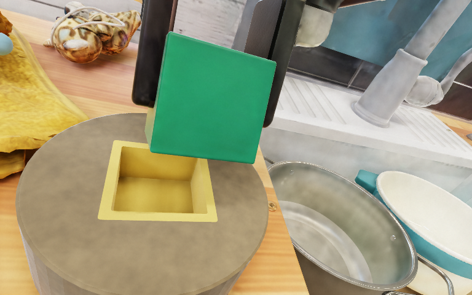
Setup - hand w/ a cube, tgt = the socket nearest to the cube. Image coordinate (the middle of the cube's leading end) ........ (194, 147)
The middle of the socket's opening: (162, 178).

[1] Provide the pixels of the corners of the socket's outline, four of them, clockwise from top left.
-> (121, 146), (199, 154), (207, 214), (110, 210)
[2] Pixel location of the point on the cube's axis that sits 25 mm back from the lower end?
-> (209, 66)
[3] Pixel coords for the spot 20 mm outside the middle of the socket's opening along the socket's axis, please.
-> (171, 137)
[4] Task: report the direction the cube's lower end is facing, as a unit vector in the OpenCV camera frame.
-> [-0.20, 0.97, 0.16]
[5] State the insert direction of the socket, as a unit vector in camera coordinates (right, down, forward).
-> [-0.31, 0.75, 0.58]
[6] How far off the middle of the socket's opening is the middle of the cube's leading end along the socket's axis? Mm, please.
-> 23.3 mm
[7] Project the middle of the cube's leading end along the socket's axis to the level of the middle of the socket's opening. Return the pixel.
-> (180, 195)
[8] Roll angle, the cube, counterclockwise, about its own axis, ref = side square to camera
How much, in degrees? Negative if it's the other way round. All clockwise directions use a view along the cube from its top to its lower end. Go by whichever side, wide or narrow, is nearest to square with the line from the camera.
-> 14
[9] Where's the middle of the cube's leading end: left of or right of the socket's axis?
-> Right
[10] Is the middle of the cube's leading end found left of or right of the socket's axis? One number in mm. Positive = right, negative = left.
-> 7.9
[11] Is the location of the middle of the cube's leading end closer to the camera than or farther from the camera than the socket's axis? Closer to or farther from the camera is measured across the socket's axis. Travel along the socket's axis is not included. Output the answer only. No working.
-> Closer
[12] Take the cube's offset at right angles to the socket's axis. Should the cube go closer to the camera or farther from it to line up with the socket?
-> Farther
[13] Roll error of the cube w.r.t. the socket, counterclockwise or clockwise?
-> Counterclockwise
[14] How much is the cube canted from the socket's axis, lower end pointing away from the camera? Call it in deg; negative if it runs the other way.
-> -28
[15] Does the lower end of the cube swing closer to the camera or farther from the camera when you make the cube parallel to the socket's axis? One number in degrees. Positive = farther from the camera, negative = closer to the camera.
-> 28
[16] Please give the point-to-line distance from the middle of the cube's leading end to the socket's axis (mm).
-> 10.3 mm
